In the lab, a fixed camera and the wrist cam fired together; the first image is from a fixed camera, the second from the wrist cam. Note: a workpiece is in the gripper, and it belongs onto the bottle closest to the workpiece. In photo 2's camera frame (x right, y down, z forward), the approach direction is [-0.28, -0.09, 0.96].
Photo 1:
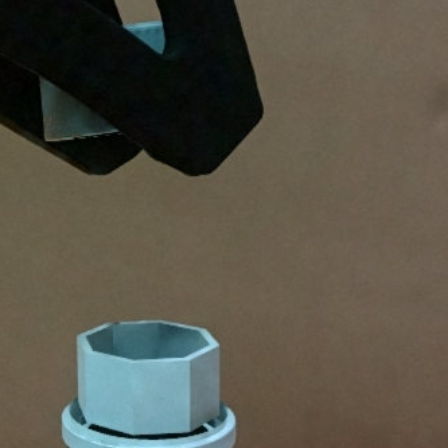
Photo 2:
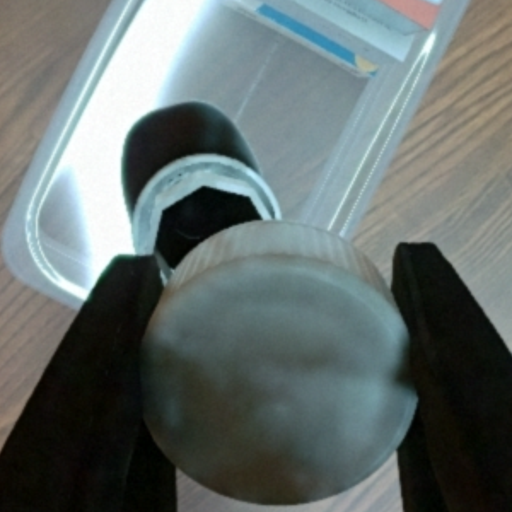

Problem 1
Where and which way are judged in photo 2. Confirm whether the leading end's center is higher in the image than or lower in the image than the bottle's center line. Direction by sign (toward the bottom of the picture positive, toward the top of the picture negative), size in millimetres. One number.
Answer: 3.8

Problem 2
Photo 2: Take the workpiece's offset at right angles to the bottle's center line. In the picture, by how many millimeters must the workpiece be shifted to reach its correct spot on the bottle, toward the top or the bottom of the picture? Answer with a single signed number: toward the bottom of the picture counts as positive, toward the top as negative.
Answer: -3.8 mm

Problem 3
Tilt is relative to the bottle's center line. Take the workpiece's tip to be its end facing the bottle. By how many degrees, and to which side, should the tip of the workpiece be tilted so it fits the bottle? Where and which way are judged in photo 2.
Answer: 10° to the left

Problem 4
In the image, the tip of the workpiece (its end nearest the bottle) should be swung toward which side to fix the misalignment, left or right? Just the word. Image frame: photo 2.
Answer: left

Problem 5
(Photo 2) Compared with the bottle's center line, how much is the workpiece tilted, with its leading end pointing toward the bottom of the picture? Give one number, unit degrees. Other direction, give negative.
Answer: -1

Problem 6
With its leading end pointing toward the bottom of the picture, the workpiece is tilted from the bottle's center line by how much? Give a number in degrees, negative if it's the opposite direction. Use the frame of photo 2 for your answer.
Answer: -1

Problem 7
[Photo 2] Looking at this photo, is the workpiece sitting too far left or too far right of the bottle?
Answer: It's sitting too far right.

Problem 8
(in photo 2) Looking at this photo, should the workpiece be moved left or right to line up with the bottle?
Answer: It should be moved left.

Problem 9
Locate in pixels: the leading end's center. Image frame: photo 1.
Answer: (137, 130)

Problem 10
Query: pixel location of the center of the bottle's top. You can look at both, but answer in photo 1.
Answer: (146, 340)

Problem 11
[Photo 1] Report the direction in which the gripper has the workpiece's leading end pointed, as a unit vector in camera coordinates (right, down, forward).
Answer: [0.12, 0.99, 0.02]

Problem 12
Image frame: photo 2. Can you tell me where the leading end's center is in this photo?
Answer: (277, 338)

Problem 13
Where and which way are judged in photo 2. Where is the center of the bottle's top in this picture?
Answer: (212, 246)

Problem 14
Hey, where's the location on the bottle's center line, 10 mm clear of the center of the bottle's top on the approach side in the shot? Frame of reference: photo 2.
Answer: (217, 259)

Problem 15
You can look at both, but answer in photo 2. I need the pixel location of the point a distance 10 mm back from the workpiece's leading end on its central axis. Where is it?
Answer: (277, 372)

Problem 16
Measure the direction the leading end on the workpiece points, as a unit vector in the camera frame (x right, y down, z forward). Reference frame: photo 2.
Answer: [-0.10, -0.12, 0.99]

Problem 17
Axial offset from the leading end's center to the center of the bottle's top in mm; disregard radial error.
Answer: 37.1 mm

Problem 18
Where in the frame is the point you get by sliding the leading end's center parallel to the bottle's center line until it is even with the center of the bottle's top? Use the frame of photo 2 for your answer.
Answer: (241, 265)

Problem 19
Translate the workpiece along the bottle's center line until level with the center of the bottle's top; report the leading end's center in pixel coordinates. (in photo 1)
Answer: (139, 351)

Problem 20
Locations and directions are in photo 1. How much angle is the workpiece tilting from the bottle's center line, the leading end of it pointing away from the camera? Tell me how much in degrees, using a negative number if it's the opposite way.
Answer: -8

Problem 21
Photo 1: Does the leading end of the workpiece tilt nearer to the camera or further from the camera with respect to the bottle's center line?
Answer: nearer

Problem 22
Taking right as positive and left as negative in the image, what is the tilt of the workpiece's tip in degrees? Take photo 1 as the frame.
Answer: 6°

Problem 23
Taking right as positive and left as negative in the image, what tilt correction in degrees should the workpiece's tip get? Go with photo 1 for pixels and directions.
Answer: -6°
